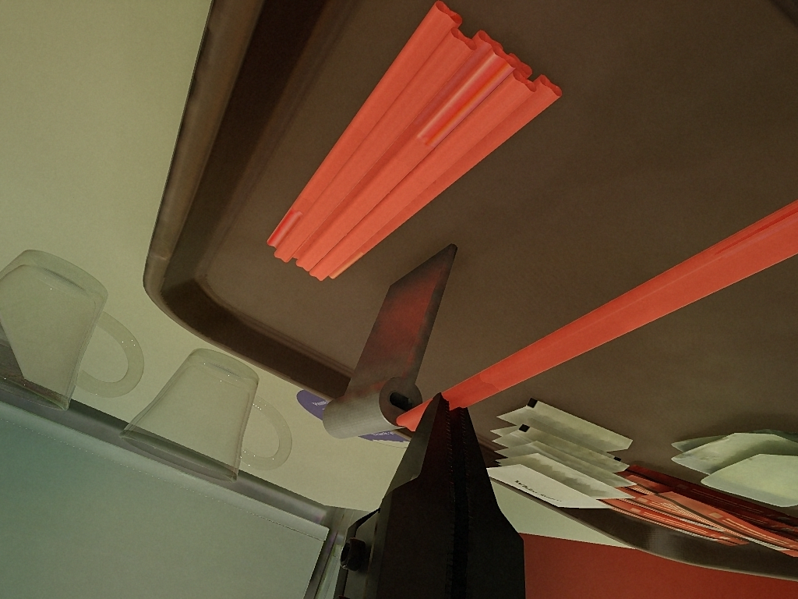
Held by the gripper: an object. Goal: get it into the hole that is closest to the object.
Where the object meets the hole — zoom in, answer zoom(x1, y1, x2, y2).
zoom(360, 370, 470, 480)
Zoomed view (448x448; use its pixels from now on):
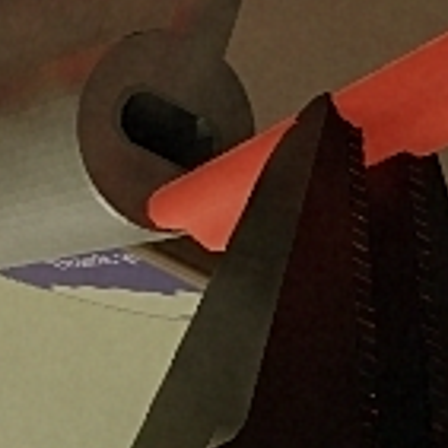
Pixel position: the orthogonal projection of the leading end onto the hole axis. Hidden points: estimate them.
[181, 126]
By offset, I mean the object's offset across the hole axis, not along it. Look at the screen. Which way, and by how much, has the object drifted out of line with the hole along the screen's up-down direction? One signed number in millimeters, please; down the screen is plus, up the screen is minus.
+6 mm
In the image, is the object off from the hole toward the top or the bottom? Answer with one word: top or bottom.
bottom
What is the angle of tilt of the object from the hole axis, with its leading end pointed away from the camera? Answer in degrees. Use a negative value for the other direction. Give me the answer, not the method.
0
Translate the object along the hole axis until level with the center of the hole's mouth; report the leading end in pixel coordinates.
[176, 222]
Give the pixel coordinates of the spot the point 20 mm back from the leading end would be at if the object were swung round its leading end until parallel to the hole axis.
[344, 189]
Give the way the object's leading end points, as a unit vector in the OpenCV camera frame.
[-0.42, 0.40, 0.82]
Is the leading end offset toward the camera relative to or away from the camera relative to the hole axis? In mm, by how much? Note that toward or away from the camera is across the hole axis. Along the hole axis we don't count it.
1 mm toward
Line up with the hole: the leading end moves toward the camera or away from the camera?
Away
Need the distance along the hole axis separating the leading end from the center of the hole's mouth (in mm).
2
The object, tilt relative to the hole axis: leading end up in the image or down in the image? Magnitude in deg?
7 degrees down
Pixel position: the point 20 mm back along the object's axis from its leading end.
[330, 149]
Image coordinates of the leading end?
[190, 220]
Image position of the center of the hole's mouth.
[168, 130]
